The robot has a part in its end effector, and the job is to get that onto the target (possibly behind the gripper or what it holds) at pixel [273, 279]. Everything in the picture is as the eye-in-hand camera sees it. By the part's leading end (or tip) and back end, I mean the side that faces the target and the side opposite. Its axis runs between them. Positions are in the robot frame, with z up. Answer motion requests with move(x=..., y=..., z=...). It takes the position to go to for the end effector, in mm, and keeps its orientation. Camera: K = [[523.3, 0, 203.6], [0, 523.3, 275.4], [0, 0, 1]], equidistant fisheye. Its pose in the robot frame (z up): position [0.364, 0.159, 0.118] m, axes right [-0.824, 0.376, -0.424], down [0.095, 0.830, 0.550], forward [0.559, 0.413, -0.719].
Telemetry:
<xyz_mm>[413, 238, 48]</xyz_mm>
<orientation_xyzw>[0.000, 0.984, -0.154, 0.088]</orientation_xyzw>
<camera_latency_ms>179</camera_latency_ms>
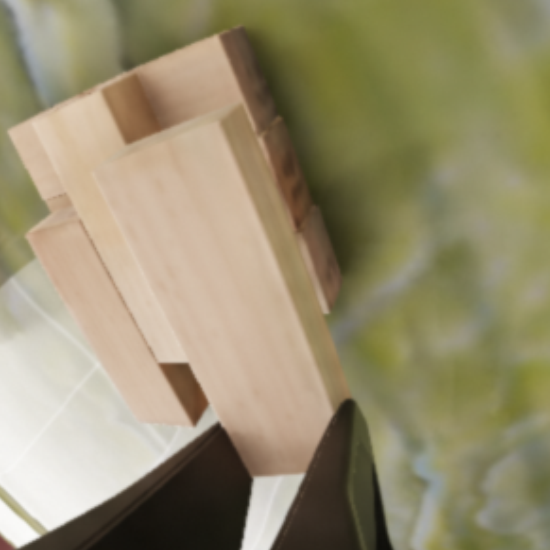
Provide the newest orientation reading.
[0.000, 0.984, -0.154, 0.088]
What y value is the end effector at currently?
238
